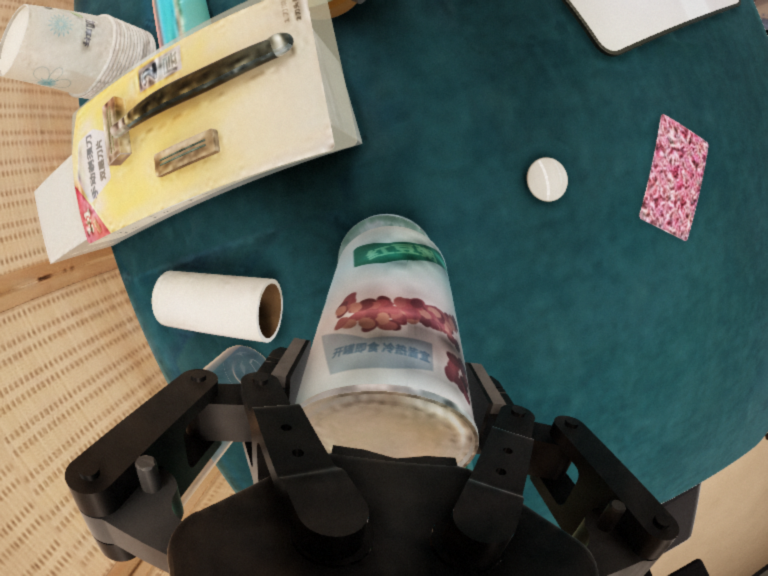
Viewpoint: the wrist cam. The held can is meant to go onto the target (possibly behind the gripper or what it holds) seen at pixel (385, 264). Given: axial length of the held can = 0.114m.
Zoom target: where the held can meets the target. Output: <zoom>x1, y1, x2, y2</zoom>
<zoom>220, 40, 640, 460</zoom>
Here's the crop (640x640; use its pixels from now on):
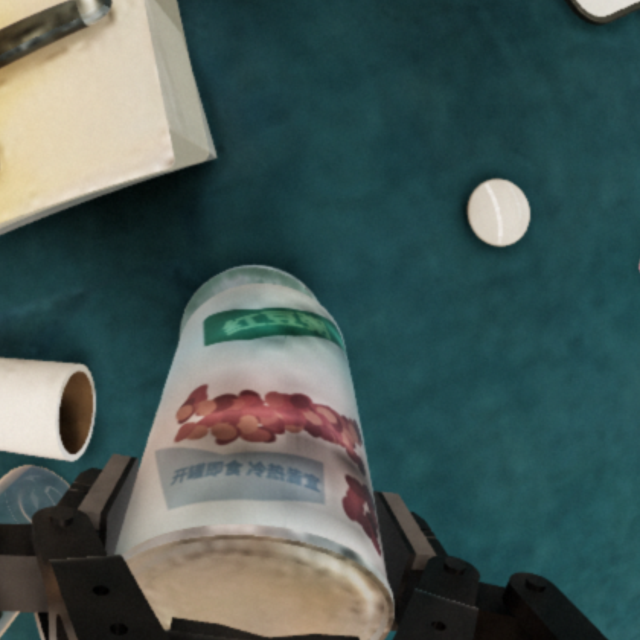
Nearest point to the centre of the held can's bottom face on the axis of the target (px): (243, 358)
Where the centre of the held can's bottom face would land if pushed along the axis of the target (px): (268, 344)
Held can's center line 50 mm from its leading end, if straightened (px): (244, 403)
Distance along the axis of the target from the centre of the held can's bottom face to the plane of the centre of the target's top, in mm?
Hard to tell when looking along the axis: about 14 to 38 mm. A side view would help.
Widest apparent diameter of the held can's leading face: 167 px
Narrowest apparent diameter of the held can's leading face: 144 px
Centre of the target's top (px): (252, 342)
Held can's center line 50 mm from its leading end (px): (258, 445)
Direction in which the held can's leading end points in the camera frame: [0.04, -0.54, 0.84]
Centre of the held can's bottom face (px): (261, 361)
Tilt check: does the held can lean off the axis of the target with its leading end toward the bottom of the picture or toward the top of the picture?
Up
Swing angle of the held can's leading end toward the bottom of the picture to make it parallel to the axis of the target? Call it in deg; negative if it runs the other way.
16
